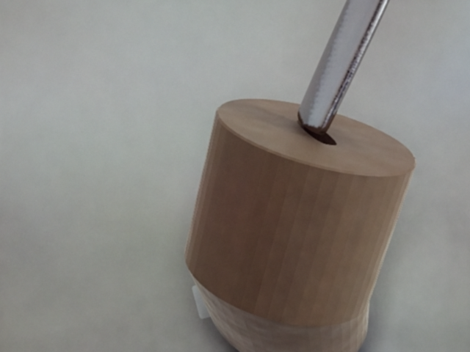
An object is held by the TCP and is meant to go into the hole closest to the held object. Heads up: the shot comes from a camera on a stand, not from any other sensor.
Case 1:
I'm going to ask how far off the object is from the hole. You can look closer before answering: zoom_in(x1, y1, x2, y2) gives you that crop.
zoom_in(190, 0, 400, 210)
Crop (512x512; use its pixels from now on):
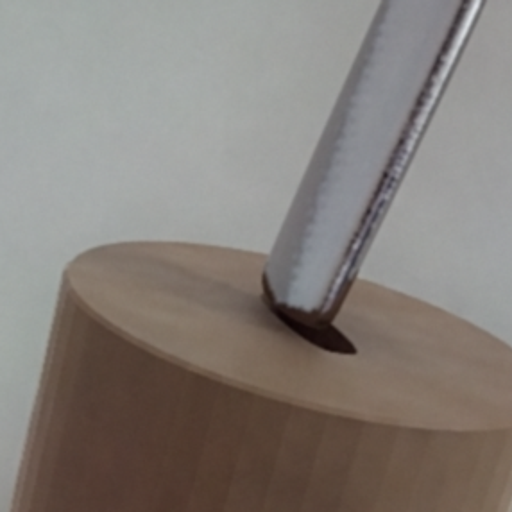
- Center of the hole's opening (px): [306, 322]
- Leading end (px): [290, 310]
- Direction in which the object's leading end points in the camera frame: [-0.38, 0.88, 0.29]
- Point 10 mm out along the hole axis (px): [327, 250]
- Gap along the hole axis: 1.5 mm
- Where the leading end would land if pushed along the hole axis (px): [287, 321]
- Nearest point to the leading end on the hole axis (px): [310, 311]

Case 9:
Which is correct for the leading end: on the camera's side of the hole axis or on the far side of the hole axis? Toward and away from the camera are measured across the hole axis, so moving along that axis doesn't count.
Camera's side

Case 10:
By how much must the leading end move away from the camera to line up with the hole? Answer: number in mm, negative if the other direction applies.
1.8

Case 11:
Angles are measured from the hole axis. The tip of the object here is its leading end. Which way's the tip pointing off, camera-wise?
Toward the camera.

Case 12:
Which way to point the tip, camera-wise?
Away from the camera.
